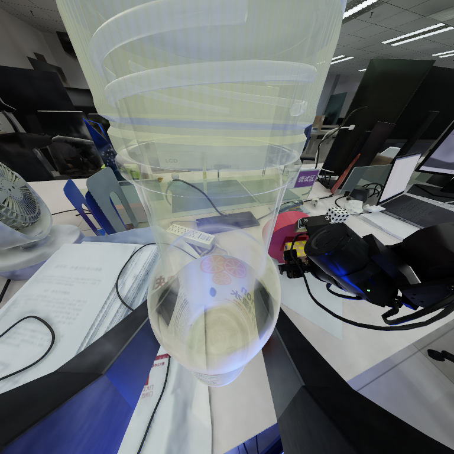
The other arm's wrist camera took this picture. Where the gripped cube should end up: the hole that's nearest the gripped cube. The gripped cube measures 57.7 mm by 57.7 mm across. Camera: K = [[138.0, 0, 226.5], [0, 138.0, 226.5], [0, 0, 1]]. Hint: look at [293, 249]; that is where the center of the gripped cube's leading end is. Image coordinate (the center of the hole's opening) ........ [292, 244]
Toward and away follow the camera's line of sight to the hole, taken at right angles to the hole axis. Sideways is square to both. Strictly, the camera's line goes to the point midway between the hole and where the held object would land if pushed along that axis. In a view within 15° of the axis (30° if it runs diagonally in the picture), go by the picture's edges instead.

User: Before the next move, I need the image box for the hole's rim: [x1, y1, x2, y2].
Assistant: [279, 236, 307, 251]

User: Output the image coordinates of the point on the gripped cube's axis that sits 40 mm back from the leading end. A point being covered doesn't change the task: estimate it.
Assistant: [301, 259]

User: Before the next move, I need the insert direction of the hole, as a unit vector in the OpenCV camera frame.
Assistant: [0.01, -0.64, 0.77]

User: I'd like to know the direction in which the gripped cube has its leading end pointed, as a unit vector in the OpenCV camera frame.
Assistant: [-0.09, -0.49, 0.87]

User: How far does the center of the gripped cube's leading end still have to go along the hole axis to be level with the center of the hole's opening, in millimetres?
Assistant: Unclear at this size: about 0 to 38 mm. A closer look would help.

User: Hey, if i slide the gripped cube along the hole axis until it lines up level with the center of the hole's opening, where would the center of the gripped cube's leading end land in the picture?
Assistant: [292, 246]

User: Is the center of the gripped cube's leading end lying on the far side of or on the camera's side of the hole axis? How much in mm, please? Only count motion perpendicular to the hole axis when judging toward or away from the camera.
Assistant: Unclear from this view: somewhere between 4.0 mm to the camera's side and 14.0 mm to the far side. A closer look or another angle would help.

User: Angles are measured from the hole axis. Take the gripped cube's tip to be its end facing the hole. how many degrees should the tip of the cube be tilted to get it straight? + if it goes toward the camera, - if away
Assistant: +6°

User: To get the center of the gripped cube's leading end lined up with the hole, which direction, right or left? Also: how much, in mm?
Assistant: Can't tell exactly from this view: somewhere between 2.0 mm right and 13.0 mm right. I'd look again from closer, or from another side.

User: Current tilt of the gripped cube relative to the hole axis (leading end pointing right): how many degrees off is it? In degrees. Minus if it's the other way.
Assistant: -10

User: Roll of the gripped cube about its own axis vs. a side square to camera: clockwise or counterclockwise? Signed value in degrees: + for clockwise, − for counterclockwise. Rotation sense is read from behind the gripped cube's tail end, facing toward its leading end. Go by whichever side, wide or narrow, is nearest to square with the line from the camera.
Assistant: +36
